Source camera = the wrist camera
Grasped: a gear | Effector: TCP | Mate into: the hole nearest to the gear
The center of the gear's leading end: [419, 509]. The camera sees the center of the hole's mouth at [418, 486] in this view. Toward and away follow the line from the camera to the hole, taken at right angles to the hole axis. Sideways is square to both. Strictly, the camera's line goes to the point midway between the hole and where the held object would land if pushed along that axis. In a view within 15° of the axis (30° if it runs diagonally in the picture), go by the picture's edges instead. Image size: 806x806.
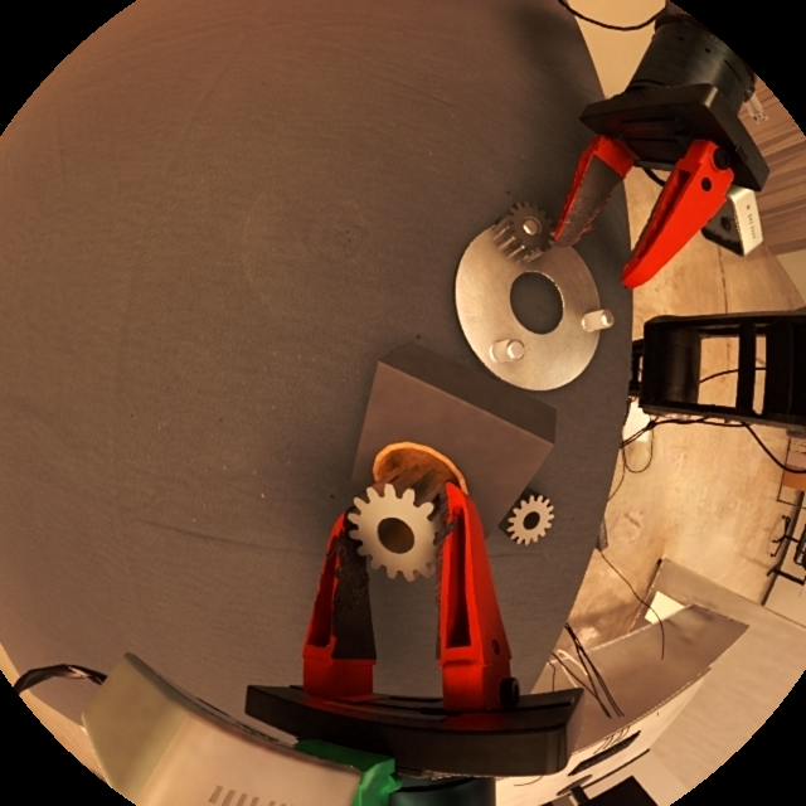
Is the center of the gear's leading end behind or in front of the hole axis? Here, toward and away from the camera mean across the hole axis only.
In front
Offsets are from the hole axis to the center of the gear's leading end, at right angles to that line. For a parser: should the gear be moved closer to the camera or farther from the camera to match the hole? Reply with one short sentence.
It should be moved farther from the camera.
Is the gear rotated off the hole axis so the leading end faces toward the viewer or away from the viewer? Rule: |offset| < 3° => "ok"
Away
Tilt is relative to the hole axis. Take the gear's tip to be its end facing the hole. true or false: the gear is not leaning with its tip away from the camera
false
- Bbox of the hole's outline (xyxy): [377, 447, 462, 519]
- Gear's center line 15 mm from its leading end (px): [406, 524]
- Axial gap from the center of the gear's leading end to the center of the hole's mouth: 0.016 m
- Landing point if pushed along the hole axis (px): [432, 487]
